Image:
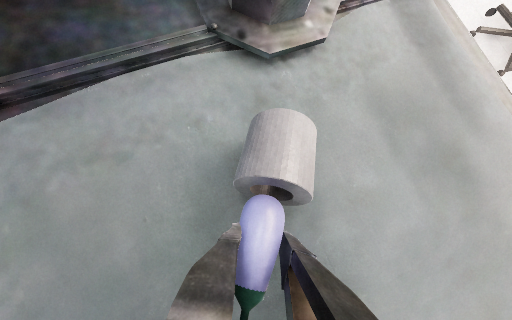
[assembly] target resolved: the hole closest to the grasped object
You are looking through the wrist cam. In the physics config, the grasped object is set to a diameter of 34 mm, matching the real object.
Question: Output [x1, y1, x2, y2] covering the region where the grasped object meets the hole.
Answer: [160, 130, 350, 320]
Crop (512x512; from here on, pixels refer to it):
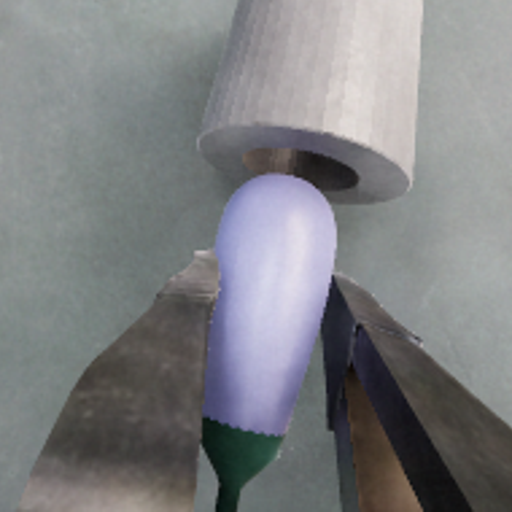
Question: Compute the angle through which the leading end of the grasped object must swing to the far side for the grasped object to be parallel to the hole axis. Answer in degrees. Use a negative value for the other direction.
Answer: -1
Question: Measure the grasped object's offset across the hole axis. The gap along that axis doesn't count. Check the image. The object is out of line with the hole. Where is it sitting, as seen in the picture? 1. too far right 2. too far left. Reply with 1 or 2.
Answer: 2
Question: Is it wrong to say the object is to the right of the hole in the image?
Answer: Yes
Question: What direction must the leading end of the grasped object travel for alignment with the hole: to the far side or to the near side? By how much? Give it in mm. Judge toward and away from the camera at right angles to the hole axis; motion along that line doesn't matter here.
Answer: Unclear from this view: somewhere between 8 mm to the near side and 4 mm to the far side. I'd look again from closer, or from another side.
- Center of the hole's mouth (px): (299, 170)
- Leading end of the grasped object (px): (287, 178)
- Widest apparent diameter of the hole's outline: 120 px
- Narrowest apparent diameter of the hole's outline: 37 px
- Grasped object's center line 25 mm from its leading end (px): (272, 262)
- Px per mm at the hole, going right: 3.3
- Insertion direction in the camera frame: [0.21, -0.86, 0.47]
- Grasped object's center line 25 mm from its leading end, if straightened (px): (271, 262)
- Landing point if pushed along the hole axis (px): (288, 170)
